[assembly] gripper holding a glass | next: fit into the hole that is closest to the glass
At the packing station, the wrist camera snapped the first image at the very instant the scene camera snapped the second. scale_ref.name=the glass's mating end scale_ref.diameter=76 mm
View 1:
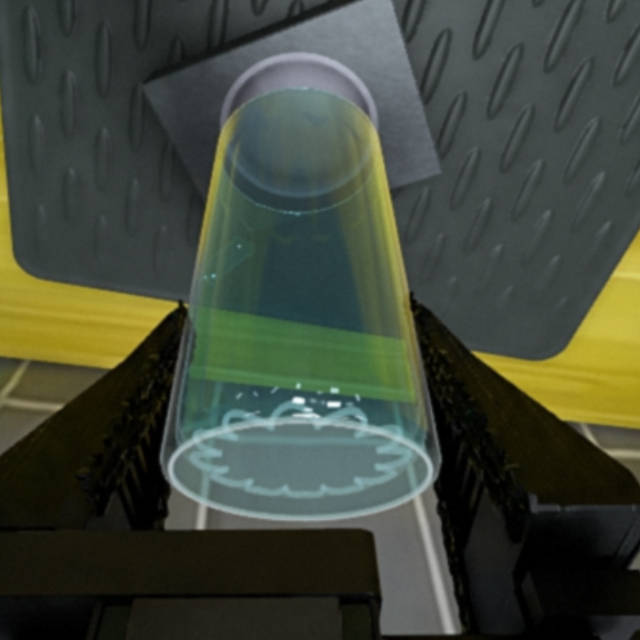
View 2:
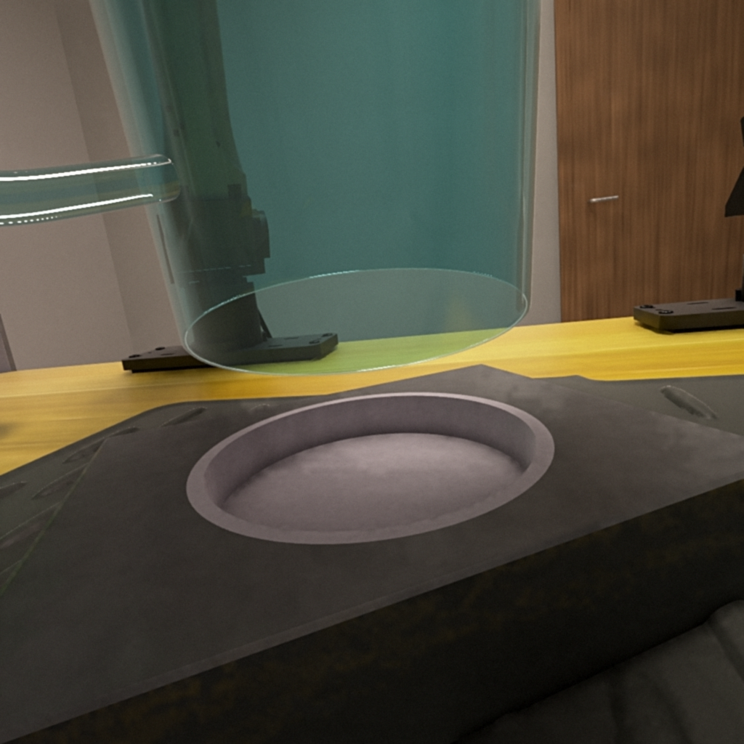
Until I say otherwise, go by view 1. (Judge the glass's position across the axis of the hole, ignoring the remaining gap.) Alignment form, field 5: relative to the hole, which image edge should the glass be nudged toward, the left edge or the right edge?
Left edge

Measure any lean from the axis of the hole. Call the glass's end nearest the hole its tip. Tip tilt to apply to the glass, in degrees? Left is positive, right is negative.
-1.7°

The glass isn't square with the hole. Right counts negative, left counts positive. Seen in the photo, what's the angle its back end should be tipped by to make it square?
1.7°

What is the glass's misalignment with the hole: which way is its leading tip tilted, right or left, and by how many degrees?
Left, 1.7 degrees

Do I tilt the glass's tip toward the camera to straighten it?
No.

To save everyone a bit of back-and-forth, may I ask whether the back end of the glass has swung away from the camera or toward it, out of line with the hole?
Away
